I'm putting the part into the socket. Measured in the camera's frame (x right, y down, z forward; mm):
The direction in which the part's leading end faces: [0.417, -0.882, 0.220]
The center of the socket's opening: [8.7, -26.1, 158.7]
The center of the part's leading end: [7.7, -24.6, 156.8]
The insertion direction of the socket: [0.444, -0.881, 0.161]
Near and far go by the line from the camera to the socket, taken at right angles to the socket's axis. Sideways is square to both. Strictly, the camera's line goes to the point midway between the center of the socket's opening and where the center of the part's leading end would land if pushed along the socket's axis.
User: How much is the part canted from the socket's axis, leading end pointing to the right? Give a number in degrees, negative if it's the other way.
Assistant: -1

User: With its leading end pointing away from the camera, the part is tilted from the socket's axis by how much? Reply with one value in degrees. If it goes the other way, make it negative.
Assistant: +4

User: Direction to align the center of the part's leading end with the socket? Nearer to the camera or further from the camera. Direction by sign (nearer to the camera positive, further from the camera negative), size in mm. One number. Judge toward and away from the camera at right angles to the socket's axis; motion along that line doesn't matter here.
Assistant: -2
